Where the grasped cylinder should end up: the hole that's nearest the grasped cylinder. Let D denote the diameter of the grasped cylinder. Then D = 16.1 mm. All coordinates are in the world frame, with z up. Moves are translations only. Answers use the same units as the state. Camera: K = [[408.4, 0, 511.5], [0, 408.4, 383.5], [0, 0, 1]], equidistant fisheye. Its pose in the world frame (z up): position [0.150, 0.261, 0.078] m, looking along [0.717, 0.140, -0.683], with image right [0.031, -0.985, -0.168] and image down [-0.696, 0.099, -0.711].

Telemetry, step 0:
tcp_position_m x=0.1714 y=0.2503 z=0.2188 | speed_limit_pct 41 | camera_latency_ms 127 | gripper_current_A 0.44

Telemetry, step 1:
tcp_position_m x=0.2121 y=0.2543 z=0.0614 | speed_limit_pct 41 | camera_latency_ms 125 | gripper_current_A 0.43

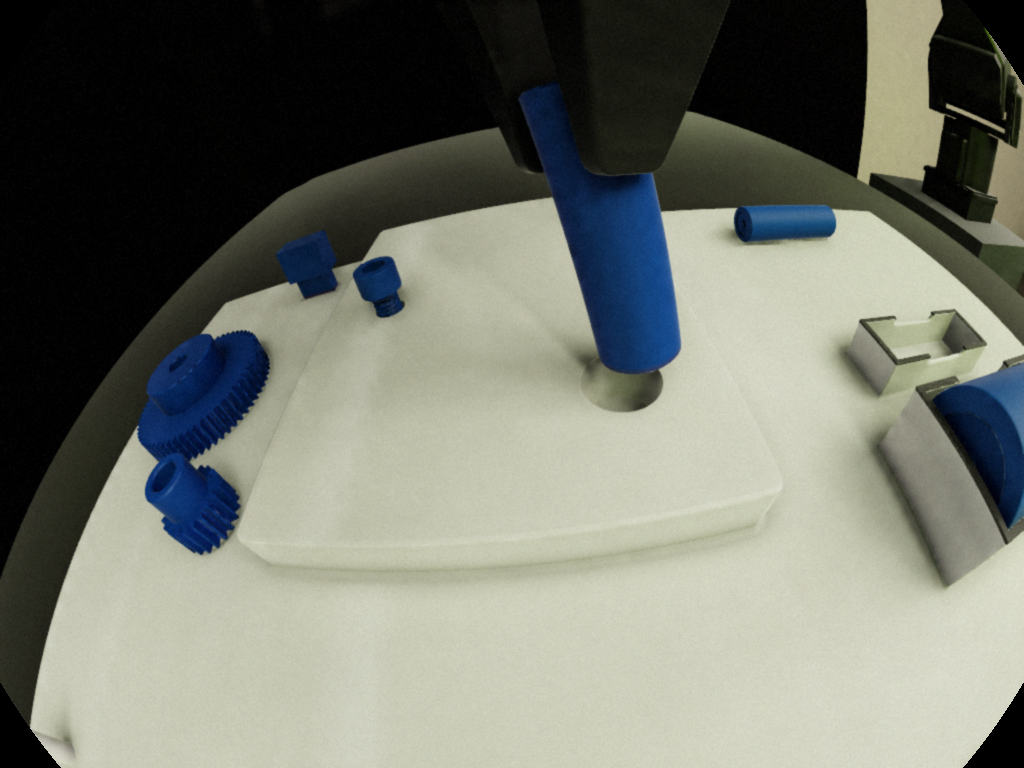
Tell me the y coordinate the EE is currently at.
0.2543 m

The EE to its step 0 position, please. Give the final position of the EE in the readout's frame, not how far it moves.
x=0.1714 y=0.2503 z=0.2188

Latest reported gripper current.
0.43 A
